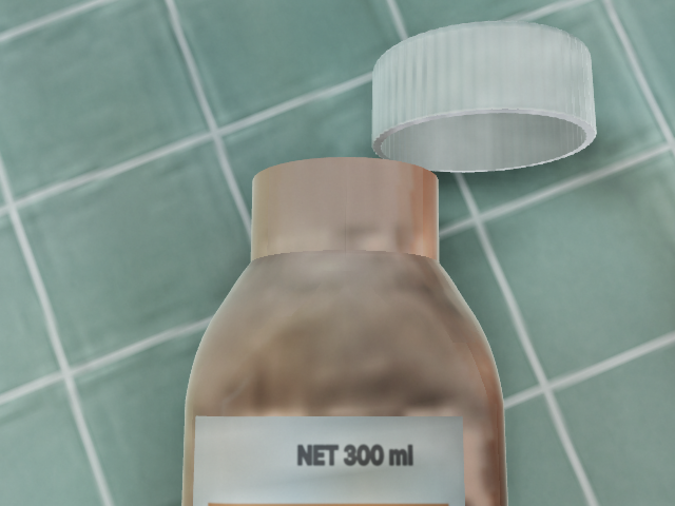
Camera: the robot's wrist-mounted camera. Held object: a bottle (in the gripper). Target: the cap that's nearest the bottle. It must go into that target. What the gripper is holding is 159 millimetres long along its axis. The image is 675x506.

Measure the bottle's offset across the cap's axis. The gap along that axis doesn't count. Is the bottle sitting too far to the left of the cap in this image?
Yes
